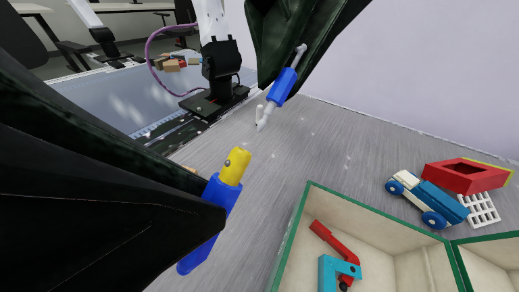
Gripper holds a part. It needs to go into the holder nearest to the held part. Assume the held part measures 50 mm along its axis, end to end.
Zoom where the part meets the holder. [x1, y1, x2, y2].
[200, 60, 320, 180]
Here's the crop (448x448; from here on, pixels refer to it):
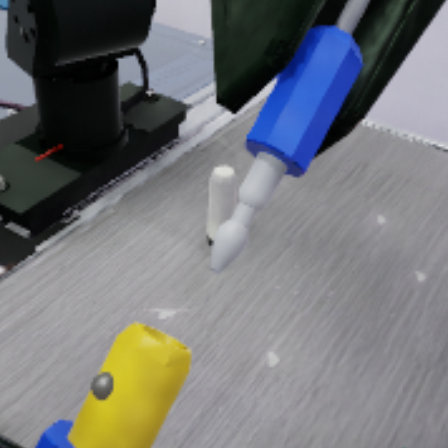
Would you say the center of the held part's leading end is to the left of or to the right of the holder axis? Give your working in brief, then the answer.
Leading end at [214, 271], holder at [162, 337]
Gap along the axis ≈ 11.4 mm
Pushed straight in, it lands at [175, 346]
Its miss has a component of 15.9 px right
Scale that way ≈ 7.26 px/mm
Offset = 15.9 / 7.26 = 2.2 mm
Final answer: Right
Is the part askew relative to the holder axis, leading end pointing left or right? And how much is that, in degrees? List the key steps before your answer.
Leading end at [214, 271]
30 mm back along its center line: [319, 74]
If it were straight, that would be at [316, 71]
The difference has a component of 4.4 px right
At about 7.45 px/mm, that's 4.4 / 7.45 = 0.6 mm
Its back end leans asin(0.6 / 30) = 1° that way, so its leading end points left
Final answer: 1° left
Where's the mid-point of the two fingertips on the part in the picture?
[333, 83]
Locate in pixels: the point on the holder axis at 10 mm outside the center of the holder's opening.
[195, 273]
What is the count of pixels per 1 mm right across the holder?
7.2
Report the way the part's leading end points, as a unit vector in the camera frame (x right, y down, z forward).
[-0.47, 0.88, 0.02]
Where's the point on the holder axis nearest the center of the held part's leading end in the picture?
[199, 264]
